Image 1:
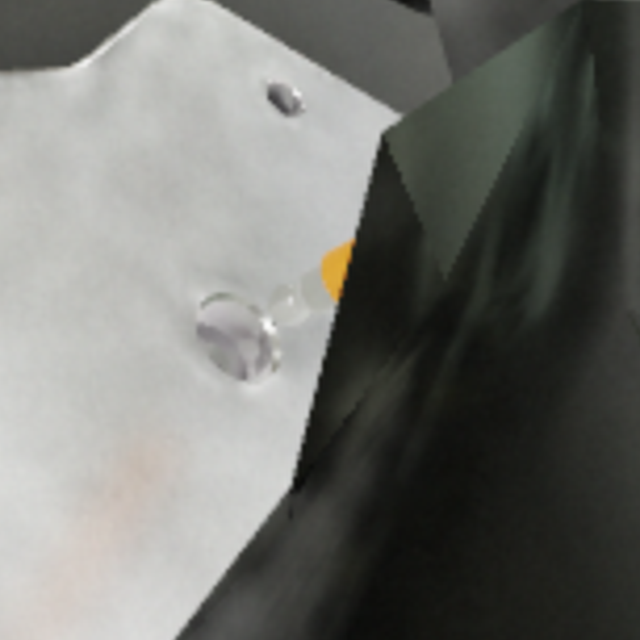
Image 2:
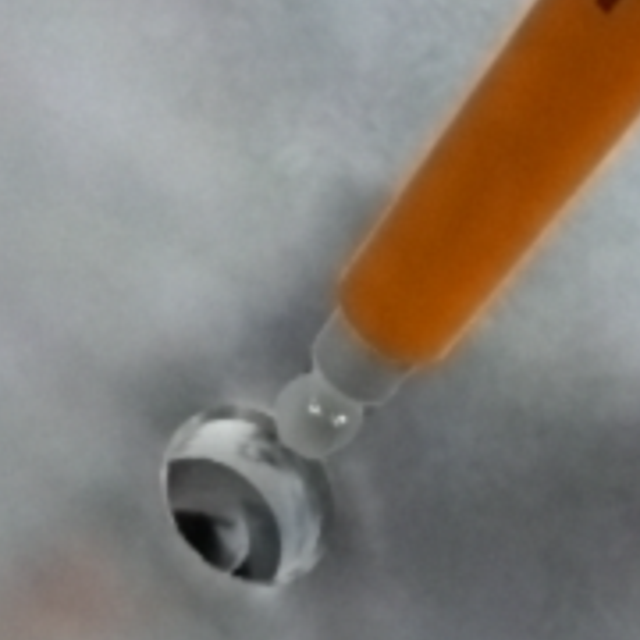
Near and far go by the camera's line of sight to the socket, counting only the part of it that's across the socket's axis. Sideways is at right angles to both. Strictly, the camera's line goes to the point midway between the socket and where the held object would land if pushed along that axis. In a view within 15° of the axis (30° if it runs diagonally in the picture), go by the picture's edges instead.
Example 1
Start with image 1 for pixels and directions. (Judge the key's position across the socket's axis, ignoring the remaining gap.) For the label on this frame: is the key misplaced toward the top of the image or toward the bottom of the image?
Bottom
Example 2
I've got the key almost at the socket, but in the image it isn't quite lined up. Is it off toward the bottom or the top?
bottom
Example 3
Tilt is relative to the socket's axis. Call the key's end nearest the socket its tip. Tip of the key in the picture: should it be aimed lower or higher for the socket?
lower
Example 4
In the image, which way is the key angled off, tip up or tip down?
Tip up
